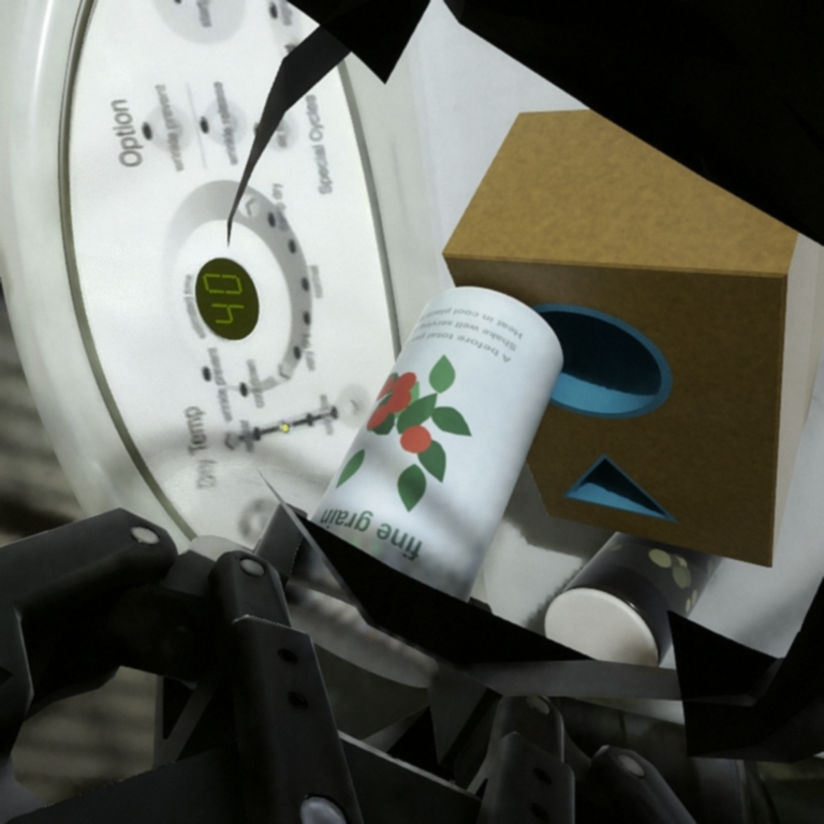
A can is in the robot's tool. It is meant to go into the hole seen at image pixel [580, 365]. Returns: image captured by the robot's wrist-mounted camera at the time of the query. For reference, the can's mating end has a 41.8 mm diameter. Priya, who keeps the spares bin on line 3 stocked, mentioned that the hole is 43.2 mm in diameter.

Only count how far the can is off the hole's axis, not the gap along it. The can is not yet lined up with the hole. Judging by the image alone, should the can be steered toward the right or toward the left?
Toward the right
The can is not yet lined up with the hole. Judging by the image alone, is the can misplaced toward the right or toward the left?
Toward the left
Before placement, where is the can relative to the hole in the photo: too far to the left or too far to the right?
It's too far to the left.
